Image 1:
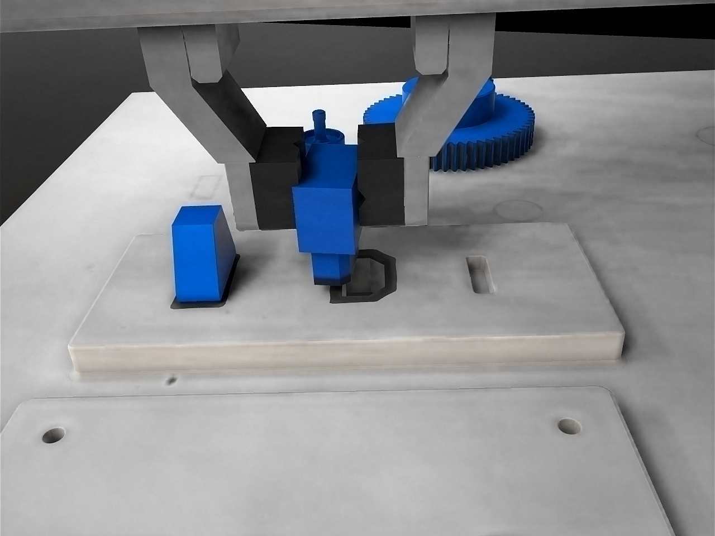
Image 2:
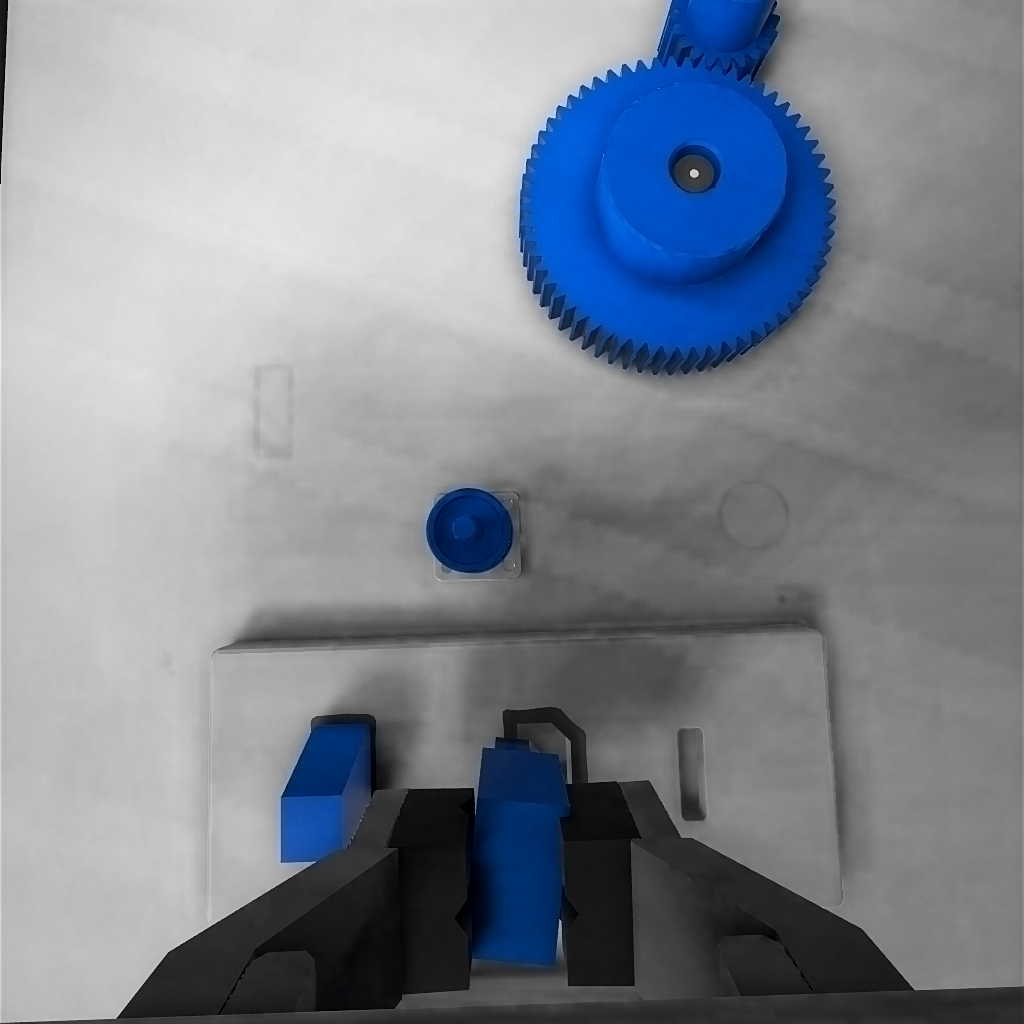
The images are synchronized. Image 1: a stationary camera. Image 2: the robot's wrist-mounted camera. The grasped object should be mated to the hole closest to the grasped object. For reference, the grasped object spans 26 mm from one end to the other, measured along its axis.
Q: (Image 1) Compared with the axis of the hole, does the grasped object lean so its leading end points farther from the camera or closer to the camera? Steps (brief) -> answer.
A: Leading end at [337, 265]
20 mm back along its center line: [332, 189]
If it were straight, that would be at [332, 187]
The difference has a component of 2.3 px closer to the camera
At about 1.9 px/mm, that's 2.3 / 1.9 = 1.2 mm
Its tail end leans asin(1.2 / 20) = 3° that way, so its leading end points farther from the camera
Final answer: Farther
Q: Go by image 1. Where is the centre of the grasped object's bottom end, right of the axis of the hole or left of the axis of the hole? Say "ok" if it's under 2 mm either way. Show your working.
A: Leading end at [337, 265], hole at [363, 274]
Gap along the axis ≈ 3.1 mm
Pushed straight in, it lands at [338, 276]
Its miss has a component of 25.0 px left
Scale that way ≈ 4.22 px/mm
Offset = 25.0 / 4.22 = 5.9 mm
Final answer: Left
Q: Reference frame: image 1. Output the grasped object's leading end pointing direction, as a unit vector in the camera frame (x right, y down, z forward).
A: [0.04, 0.82, 0.57]
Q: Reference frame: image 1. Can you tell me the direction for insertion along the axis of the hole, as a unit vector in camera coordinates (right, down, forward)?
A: [0.04, 0.86, 0.52]
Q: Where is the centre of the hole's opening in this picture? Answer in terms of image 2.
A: [545, 774]
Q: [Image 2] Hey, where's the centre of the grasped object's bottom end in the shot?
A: [513, 785]
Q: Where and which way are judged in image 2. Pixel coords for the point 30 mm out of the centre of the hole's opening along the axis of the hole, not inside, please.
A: [560, 869]
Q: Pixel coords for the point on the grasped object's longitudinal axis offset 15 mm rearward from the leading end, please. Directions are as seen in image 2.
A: [514, 833]
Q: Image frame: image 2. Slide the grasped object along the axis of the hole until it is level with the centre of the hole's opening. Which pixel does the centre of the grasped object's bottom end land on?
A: [513, 777]
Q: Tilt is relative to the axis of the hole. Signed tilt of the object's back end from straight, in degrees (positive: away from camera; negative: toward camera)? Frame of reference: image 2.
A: +4°
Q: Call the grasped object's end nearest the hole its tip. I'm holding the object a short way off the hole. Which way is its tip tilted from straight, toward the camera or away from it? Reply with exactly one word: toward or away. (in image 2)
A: toward
